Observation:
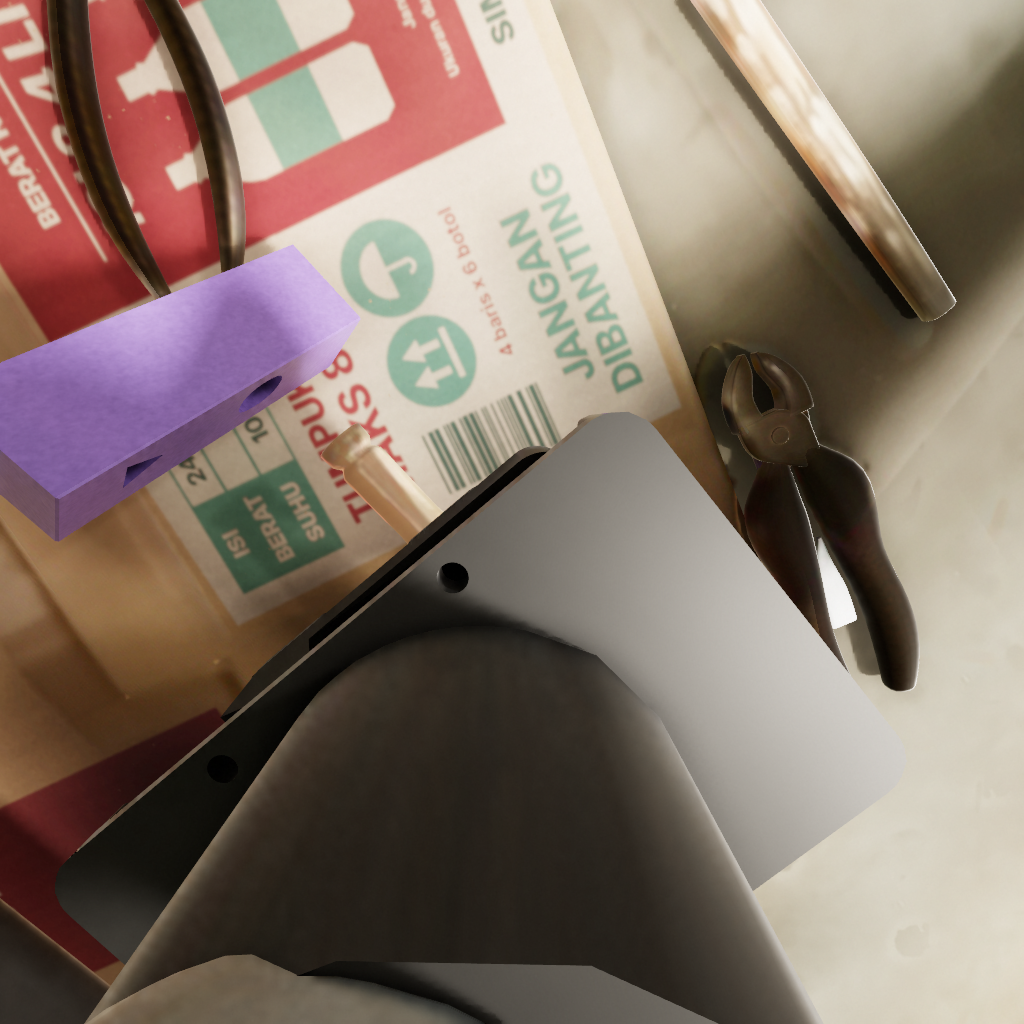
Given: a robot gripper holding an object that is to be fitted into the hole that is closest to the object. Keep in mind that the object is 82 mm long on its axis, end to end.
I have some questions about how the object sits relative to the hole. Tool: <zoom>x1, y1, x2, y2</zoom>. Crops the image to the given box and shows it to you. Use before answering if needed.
<zoom>190, 270, 480, 560</zoom>
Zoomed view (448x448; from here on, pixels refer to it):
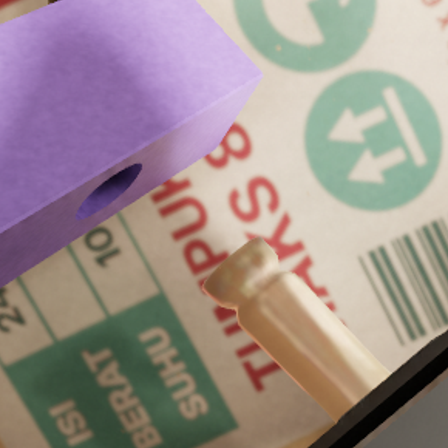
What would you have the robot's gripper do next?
Shift the object 6.8 mm left. Then push it straight in.
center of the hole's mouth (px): x=109, y=191
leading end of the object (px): x=229, y=260
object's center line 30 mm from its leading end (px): x=339, y=373
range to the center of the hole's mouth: 17.9 cm
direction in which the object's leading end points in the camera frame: [-0.67, -0.72, -0.20]
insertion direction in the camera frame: [-0.67, -0.72, -0.19]
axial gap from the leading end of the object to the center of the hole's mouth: 23.5 mm
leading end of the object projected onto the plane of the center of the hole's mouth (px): x=137, y=166
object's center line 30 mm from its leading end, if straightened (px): x=340, y=373
